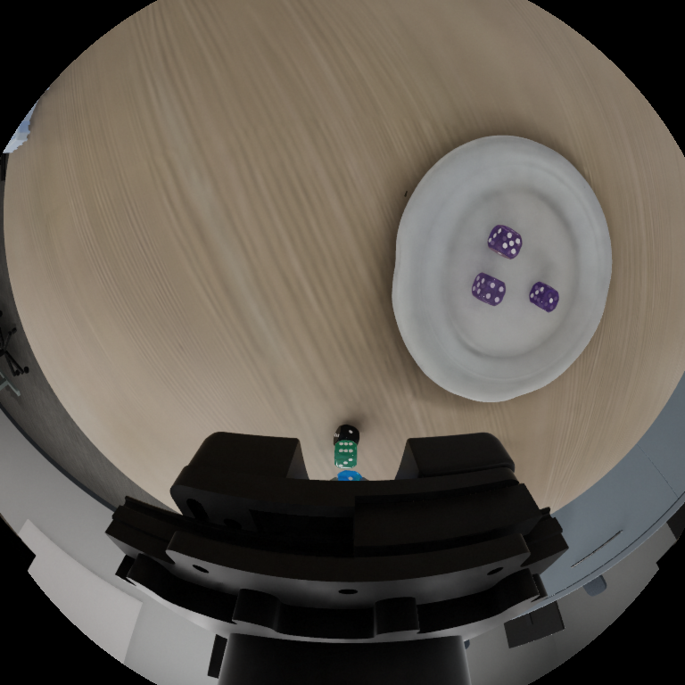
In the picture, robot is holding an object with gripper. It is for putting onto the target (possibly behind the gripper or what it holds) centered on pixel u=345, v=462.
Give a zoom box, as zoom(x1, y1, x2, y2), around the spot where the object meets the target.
zoom(290, 400, 390, 500)
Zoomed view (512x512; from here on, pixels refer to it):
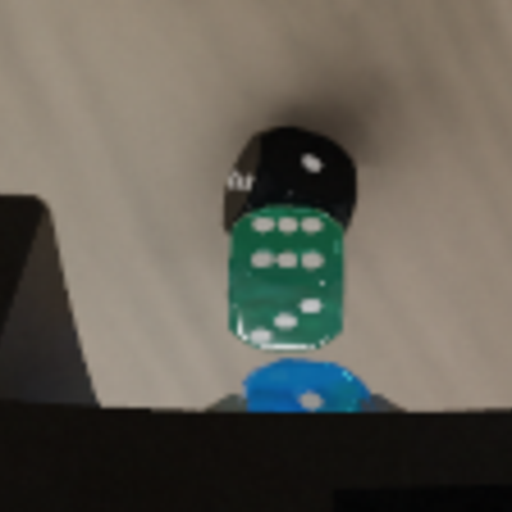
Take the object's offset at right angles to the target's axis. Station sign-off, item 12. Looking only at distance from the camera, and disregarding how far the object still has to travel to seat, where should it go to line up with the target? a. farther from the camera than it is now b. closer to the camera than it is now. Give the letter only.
b
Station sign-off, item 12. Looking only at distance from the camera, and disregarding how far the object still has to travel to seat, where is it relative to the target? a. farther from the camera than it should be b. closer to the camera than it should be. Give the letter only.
a
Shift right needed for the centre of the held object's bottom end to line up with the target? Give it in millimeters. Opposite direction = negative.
-2
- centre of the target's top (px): [286, 321]
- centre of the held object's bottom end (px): [301, 392]
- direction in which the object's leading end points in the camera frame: [0.02, -0.37, 0.93]
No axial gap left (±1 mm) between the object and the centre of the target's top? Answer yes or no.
no
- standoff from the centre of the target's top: 9 mm
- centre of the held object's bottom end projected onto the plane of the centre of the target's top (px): [301, 334]
